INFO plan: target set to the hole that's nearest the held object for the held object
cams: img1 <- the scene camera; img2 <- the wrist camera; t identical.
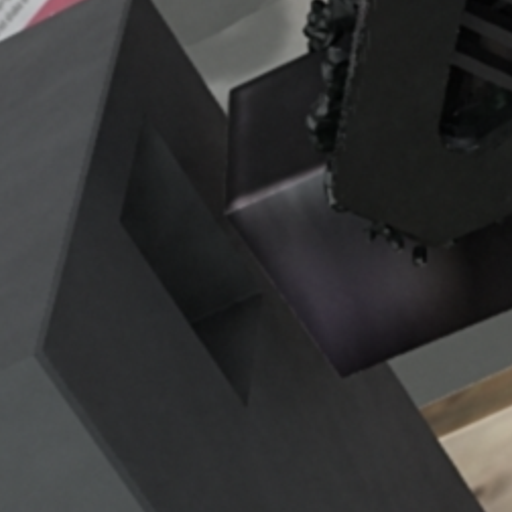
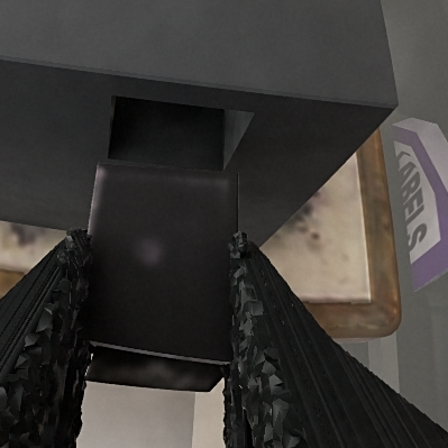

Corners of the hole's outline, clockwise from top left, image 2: (111, 95), (255, 112), (223, 171), (107, 158)
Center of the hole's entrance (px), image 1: (194, 257)
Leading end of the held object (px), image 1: (283, 233)
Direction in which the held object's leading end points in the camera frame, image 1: [-0.85, 0.39, 0.34]

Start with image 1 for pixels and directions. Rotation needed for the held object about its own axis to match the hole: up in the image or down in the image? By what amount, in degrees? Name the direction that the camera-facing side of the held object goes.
Up, 8°
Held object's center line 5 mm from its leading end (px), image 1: (320, 217)

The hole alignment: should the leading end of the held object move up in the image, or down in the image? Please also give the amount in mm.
Up, 1.8 mm

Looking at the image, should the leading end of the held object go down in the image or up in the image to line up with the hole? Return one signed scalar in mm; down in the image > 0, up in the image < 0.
-1.8
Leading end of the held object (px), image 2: (169, 192)
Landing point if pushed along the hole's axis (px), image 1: (203, 270)
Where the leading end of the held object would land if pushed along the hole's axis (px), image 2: (173, 142)
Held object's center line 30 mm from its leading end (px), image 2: (154, 346)
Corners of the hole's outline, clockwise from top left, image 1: (144, 112), (263, 291), (246, 409), (119, 221)

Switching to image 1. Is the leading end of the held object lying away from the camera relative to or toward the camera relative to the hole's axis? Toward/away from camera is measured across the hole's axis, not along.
Away

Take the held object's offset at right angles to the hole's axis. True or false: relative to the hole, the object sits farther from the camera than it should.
True

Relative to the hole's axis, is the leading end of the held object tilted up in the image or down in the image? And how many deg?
Up, 1°
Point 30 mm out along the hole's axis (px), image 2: (162, 286)
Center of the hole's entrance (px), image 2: (173, 138)
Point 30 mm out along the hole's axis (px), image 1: (418, 155)
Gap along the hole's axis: 11.0 mm

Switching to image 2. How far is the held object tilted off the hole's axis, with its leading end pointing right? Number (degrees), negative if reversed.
1

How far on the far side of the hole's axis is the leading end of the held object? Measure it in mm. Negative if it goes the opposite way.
2.0

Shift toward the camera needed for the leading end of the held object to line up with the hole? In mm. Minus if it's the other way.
2.0
